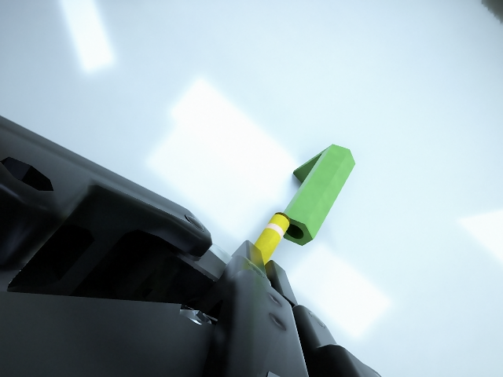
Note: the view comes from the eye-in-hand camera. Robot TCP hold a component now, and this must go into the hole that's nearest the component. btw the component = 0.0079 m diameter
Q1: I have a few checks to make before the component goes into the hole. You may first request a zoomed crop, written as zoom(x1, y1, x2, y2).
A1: zoom(240, 160, 350, 270)
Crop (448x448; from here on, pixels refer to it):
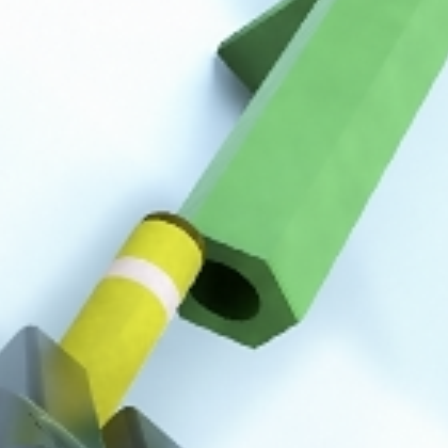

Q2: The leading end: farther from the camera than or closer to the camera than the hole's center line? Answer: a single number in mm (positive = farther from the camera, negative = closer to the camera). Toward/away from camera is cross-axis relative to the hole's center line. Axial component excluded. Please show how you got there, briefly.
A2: Leading end at (174, 237), hole at (222, 290)
Gap along the axis ≈ 2.4 mm
Pushed straight in, it lands at (184, 221)
Its miss has a component of 37.9 px closer to the camera
Scale that way ≈ 5.67 px/mm
Offset = 37.9 / 5.67 = 6.7 mm
Answer: -6.7

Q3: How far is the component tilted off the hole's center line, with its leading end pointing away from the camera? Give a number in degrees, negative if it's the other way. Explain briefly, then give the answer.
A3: If it were straight, the component would be seen about 54° from end-on
It's seen about 50° from end-on
Its tail end leans 54 - 50 = 4° closer to the camera, so its leading end points farther from the camera
Answer: +4
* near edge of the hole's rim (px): (236, 269)
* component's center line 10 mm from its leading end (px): (132, 303)
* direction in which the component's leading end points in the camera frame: [0.46, -0.59, 0.66]
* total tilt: 4 deg
